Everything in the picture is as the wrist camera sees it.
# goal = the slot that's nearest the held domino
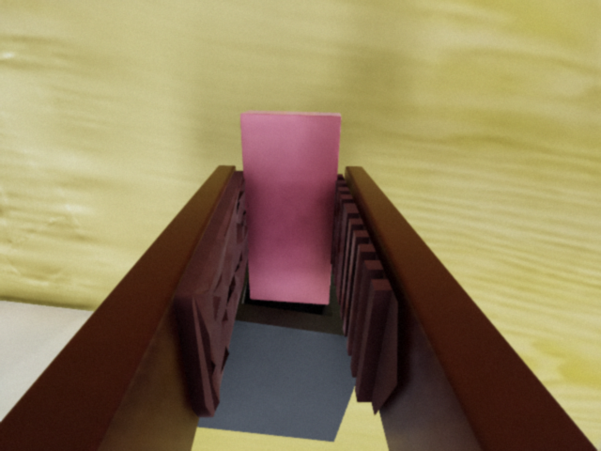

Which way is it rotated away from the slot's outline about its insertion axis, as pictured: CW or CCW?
CW
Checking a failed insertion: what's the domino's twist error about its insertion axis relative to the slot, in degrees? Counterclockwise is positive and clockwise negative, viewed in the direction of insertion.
-6°
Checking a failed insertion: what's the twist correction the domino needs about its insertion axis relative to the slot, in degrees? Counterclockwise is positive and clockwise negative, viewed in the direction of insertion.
6°
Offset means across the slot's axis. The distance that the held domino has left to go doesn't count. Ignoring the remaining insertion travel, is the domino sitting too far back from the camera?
No.
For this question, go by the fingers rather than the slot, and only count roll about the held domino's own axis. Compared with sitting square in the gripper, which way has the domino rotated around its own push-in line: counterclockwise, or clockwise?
It has rotated clockwise, by 7 degrees.
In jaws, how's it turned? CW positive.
+7°
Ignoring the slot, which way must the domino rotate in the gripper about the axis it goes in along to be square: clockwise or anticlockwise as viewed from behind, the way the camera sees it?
anticlockwise
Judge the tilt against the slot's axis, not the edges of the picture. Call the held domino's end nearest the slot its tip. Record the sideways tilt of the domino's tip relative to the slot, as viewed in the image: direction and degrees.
Right, 10°
